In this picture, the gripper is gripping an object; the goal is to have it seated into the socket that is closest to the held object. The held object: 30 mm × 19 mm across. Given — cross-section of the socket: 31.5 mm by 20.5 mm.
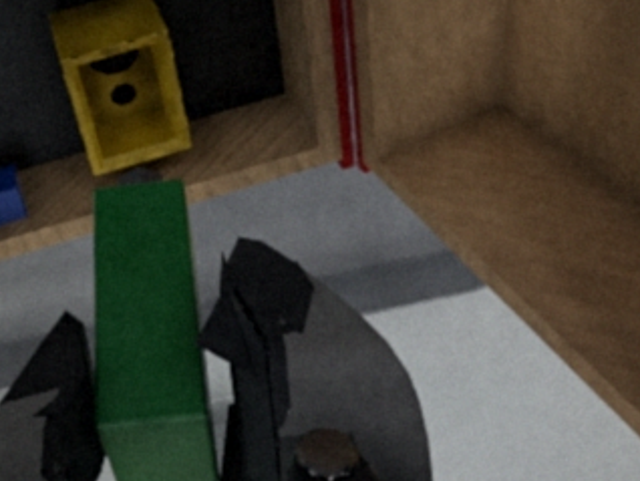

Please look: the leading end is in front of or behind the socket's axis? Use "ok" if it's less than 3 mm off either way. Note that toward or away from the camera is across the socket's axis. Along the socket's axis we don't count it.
ok
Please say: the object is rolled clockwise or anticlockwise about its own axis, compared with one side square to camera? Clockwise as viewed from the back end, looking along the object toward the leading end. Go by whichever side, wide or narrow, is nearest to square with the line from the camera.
Anticlockwise
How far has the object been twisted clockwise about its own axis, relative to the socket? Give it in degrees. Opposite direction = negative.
3
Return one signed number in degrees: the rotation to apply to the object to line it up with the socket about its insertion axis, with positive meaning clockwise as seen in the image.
-3
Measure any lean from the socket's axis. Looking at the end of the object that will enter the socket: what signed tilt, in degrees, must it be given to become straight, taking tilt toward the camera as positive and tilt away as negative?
-8°
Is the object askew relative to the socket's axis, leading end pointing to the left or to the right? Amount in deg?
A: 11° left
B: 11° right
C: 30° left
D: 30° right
B
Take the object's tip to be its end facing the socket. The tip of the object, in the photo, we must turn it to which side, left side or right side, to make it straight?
left
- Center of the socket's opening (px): (129, 106)
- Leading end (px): (143, 196)
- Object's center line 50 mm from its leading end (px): (158, 422)
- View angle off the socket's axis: 38°
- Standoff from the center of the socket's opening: 34.4 mm
